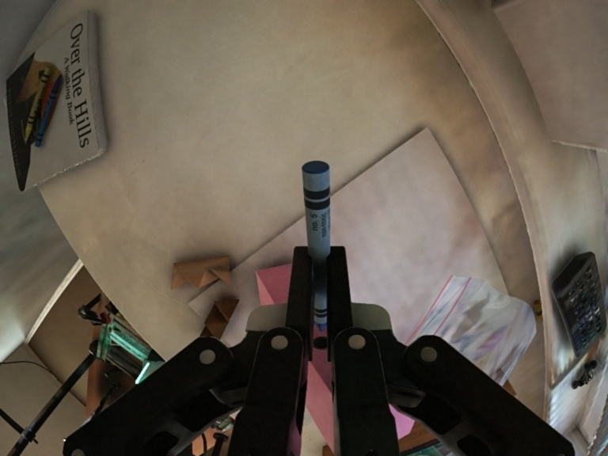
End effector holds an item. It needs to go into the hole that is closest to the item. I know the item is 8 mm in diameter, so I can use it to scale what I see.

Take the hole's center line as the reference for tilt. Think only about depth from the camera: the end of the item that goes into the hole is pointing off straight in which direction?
Away from the camera
